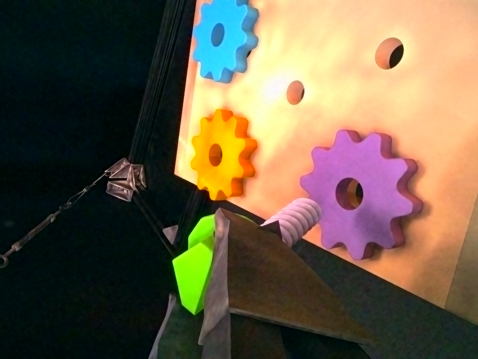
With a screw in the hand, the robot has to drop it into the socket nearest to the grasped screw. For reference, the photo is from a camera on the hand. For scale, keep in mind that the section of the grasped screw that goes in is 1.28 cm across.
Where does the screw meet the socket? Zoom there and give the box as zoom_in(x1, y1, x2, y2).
zoom_in(250, 120, 390, 260)
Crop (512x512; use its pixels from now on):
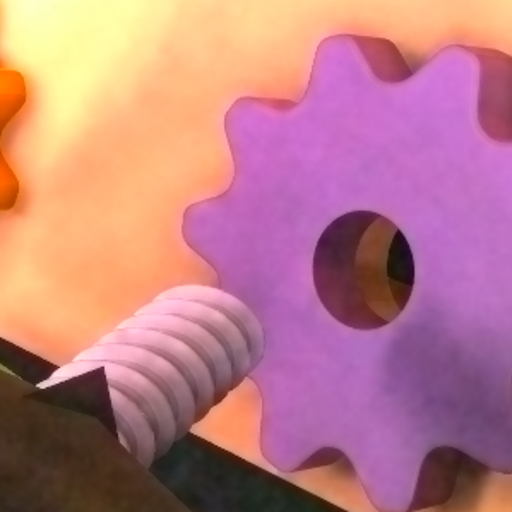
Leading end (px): x=216, y=328
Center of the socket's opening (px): x=361, y=270
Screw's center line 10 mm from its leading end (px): x=172, y=365
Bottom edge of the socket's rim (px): x=366, y=330
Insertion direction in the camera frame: [0.77, -0.01, 0.64]
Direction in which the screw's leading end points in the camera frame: [0.56, -0.30, 0.77]
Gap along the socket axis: 24 mm
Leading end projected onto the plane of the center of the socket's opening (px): x=356, y=315
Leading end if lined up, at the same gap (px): x=221, y=278
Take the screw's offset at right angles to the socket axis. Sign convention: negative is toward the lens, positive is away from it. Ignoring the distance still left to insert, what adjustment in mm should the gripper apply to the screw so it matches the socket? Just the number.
-1
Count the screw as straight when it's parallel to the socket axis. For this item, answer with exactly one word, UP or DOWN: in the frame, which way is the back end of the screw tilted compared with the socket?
DOWN
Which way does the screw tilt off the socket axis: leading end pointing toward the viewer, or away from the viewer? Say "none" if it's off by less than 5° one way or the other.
Away
